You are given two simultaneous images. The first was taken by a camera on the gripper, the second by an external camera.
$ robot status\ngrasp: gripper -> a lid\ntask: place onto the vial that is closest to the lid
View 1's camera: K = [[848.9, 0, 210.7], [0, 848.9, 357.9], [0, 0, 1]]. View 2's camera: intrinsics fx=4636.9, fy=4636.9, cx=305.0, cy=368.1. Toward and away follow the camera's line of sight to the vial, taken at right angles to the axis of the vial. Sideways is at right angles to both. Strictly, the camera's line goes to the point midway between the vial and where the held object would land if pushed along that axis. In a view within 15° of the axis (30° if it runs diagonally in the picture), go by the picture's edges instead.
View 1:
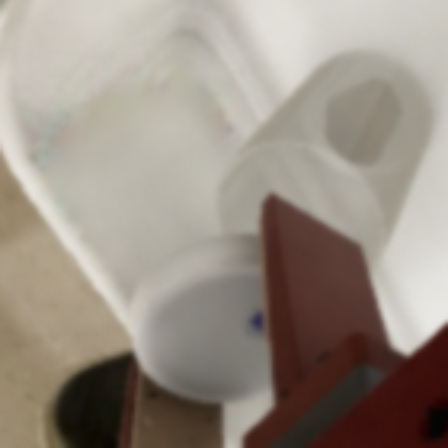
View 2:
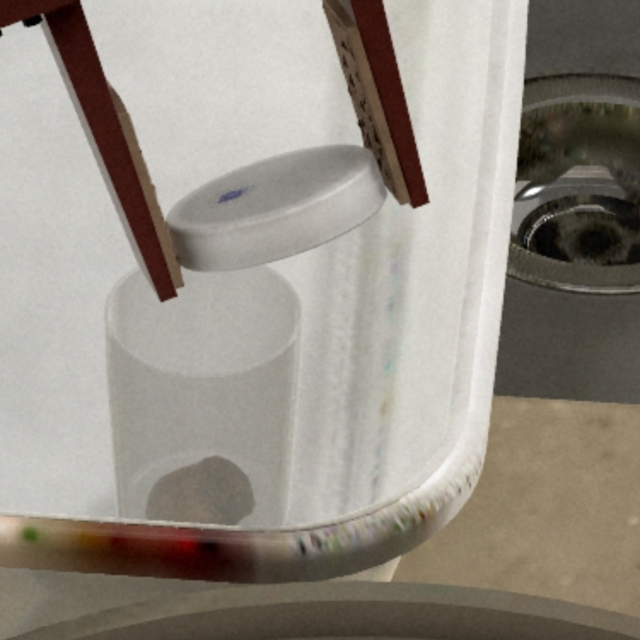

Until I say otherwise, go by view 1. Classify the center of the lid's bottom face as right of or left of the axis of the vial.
Left
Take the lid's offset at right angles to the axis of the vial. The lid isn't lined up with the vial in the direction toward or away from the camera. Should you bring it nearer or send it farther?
Nearer
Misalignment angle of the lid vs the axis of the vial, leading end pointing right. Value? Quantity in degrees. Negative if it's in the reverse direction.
-27
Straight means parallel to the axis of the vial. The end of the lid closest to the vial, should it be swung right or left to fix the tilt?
It should be swung right.
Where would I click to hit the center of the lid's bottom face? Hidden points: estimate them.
(230, 310)
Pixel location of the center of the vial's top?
(296, 224)
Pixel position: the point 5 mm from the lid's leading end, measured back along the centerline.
(232, 326)
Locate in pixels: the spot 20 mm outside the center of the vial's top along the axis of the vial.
(264, 275)
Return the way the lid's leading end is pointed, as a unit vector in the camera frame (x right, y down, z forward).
[-0.08, -0.73, 0.68]
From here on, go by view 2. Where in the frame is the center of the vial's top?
(203, 311)
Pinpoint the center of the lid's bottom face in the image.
(282, 227)
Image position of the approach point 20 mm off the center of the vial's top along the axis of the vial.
(203, 233)
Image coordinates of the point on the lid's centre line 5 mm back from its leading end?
(274, 204)
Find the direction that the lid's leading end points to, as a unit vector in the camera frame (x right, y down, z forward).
[0.30, 0.90, 0.30]
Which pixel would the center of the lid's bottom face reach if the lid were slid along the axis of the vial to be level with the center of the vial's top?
(281, 295)
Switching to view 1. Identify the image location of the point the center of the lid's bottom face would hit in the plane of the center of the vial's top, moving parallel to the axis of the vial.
(259, 266)
